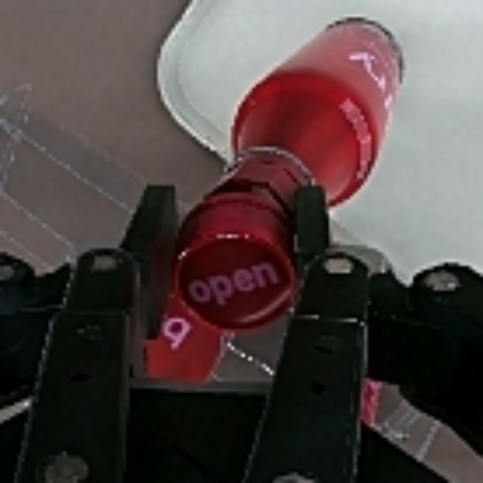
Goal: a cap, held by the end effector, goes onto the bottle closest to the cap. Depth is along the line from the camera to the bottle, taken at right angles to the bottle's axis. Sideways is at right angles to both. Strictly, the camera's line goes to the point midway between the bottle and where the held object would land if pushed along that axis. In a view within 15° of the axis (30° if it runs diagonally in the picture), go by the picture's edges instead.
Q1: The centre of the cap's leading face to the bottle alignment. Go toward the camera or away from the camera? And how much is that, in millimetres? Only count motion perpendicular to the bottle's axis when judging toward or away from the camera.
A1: Toward, 5 mm
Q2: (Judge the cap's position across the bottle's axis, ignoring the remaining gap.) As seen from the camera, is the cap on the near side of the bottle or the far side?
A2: far
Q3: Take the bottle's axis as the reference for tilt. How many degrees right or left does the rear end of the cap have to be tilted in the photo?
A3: 14° left.
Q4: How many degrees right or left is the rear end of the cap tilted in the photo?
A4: 14° right.
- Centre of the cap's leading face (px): (237, 246)
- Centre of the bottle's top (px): (247, 221)
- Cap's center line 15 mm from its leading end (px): (234, 279)
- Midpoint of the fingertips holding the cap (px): (239, 225)
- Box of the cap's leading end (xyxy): [177, 192, 298, 296]
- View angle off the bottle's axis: 31°
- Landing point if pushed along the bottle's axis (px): (243, 239)
